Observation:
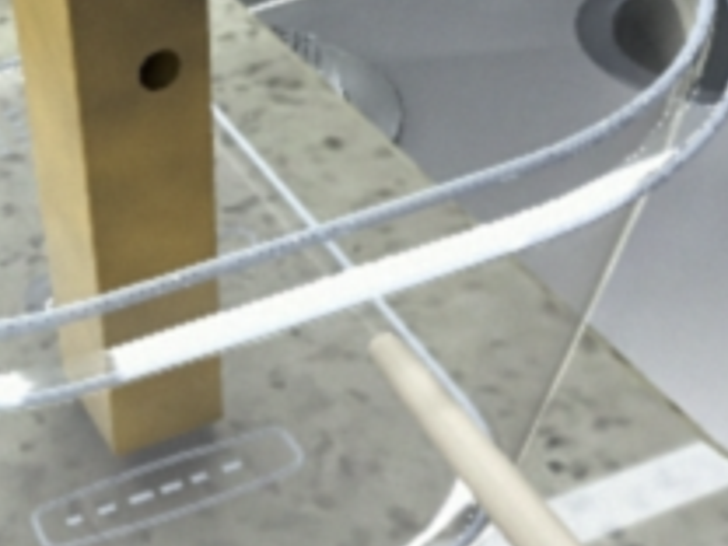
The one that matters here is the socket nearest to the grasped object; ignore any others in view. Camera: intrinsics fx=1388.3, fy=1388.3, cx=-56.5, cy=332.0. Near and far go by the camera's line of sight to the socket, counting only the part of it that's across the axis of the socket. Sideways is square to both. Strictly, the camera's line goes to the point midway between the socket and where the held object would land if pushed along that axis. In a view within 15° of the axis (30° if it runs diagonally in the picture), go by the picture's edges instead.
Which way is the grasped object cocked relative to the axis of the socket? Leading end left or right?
Right
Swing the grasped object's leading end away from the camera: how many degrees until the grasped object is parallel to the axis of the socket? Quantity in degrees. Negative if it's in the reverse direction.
2.1
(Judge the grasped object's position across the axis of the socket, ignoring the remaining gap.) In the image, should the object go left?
No
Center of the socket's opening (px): (159, 70)
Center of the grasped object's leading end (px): (378, 340)
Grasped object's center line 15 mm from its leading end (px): (468, 450)
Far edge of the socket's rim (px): (171, 83)
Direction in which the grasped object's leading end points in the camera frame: [-0.30, -0.64, 0.71]
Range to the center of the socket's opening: 17.8 cm
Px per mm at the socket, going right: 8.3
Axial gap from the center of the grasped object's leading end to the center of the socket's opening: 55 mm
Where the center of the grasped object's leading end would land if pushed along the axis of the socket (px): (139, 76)
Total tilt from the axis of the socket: 3.3°
